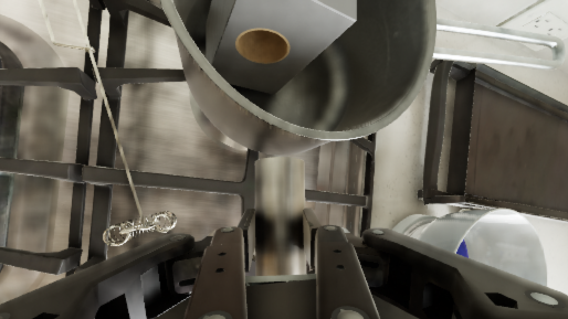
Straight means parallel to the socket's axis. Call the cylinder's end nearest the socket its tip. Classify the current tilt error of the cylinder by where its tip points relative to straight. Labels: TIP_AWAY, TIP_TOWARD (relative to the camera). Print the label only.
TIP_AWAY

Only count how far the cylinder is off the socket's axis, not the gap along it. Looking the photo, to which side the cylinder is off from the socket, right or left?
Right

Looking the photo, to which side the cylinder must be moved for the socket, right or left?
Left

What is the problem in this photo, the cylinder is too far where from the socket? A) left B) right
B

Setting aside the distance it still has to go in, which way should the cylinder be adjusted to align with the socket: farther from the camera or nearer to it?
Farther

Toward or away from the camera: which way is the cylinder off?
Toward the camera

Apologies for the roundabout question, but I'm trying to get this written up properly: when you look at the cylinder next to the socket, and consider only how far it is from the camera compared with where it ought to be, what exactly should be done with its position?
Move it farther from the camera
